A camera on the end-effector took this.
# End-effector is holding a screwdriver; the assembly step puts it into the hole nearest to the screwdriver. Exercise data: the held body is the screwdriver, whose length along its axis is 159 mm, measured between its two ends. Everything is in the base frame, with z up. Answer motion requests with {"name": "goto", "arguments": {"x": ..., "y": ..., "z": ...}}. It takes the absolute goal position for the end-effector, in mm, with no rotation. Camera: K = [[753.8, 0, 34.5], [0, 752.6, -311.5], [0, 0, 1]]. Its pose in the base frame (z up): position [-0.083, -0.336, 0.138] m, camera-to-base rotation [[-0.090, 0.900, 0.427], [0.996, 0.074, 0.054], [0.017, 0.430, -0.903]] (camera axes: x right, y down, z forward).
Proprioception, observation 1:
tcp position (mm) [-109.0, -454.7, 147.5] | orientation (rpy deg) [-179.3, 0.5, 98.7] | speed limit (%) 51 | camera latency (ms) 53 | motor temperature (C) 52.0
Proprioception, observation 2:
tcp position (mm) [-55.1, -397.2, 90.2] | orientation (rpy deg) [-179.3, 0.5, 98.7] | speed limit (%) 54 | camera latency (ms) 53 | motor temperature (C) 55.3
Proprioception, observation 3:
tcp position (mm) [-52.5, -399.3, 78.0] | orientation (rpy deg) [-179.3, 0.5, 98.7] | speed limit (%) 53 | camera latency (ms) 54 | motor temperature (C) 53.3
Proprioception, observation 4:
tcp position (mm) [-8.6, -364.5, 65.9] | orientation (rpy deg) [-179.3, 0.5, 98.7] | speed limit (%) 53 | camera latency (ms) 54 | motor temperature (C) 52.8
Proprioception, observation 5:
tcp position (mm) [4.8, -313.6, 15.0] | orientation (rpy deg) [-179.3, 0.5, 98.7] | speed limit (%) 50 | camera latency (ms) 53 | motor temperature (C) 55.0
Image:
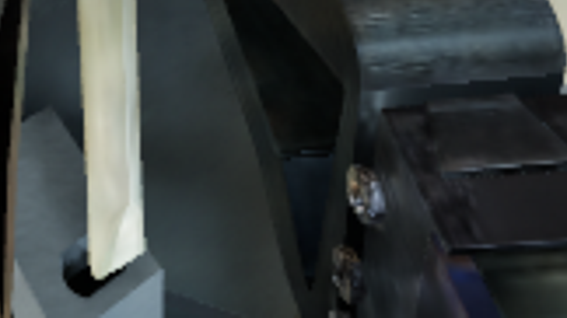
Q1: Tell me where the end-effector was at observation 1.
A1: [-109.0, -454.7, 147.5]
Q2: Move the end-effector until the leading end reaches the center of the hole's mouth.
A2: {"name": "goto", "arguments": {"x": 13.4, "y": -317.5, "z": 10.5}}
